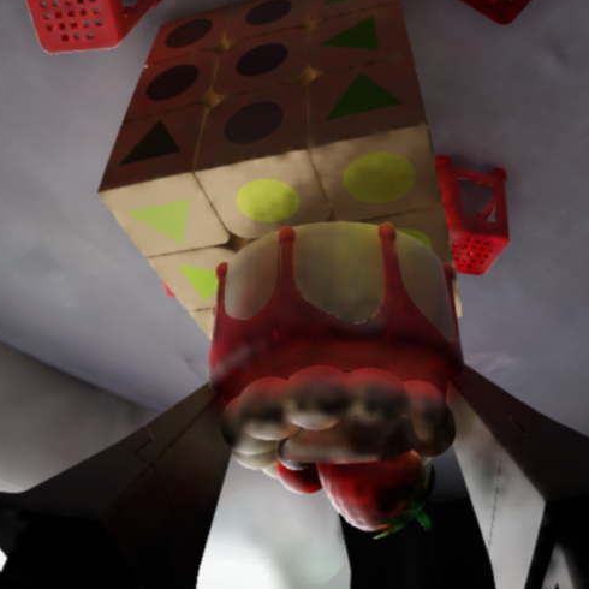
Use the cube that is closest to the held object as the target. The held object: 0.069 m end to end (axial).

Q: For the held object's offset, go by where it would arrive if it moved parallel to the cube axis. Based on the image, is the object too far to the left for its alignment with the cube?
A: No
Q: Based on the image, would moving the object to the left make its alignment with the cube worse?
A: No
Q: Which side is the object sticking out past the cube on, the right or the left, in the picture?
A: right
